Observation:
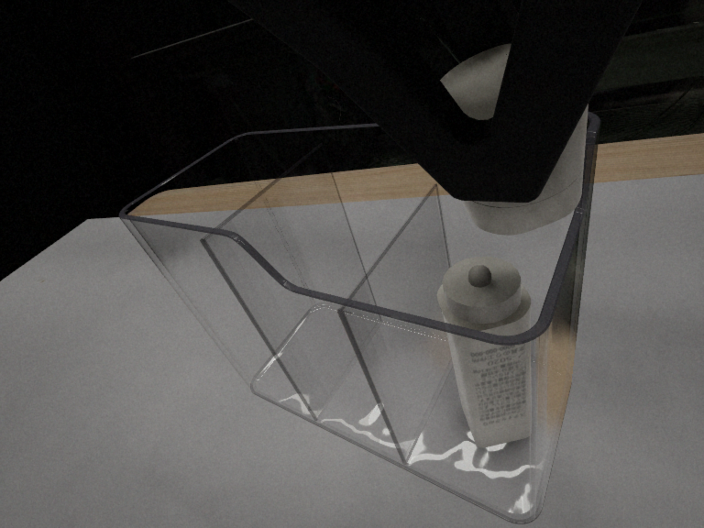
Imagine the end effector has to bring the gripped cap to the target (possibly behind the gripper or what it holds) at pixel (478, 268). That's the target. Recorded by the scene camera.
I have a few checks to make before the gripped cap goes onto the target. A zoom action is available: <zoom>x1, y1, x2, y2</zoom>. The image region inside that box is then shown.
<zoom>420, 120, 630, 330</zoom>
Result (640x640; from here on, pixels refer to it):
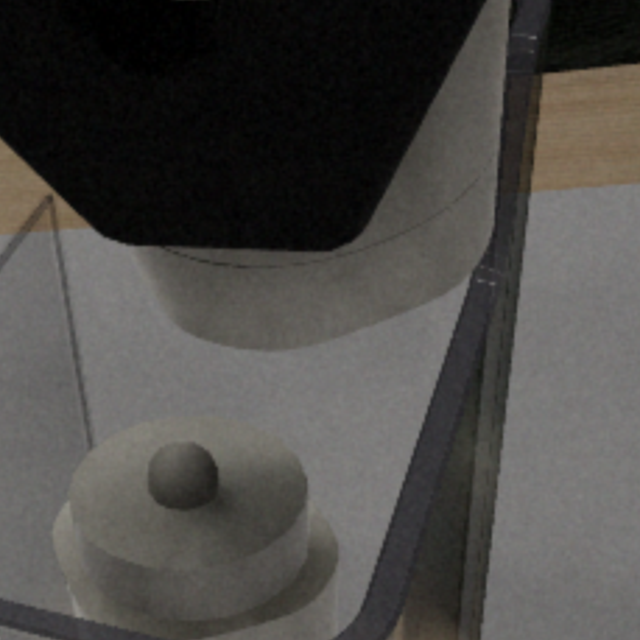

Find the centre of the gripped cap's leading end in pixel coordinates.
x=297, y=223

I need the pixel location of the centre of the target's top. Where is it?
x=180, y=452

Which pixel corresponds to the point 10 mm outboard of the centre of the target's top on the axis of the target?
x=169, y=354

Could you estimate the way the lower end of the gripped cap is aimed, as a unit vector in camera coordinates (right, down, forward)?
[0.36, 0.61, 0.71]

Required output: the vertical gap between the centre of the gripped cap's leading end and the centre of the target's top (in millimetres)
19.1

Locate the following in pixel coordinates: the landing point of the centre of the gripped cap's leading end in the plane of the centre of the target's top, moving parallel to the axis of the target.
x=302, y=430

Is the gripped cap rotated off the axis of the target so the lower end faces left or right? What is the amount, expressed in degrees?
2.9° right

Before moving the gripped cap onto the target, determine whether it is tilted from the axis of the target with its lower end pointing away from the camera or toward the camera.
Away
